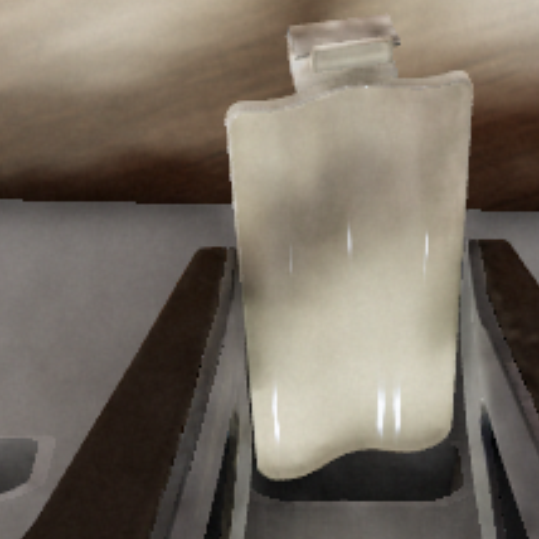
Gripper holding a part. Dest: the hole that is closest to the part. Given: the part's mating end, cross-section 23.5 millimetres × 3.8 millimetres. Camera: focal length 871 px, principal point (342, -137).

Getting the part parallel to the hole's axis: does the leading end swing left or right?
Left

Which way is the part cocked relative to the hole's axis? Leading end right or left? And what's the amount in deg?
3.5° right

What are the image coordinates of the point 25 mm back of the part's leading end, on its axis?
(353, 316)

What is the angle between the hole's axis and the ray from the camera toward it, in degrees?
30.3

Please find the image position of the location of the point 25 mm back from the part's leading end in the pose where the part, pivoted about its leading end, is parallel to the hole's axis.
(368, 316)

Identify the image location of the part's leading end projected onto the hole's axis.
(355, 458)

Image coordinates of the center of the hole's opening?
(354, 471)

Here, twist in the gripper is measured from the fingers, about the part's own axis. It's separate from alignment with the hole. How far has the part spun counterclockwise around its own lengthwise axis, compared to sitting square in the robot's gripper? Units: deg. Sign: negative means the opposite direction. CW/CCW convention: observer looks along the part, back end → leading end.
+10.0

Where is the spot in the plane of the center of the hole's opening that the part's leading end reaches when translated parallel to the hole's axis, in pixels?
(354, 471)

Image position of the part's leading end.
(355, 458)

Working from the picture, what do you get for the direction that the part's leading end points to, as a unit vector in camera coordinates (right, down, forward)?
[0.01, 0.90, 0.43]

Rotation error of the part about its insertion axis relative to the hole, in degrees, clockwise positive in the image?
-10.4

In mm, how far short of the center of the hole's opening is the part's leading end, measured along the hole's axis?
2.6 mm

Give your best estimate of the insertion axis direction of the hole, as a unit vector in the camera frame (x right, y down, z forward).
[-0.05, 0.90, 0.42]
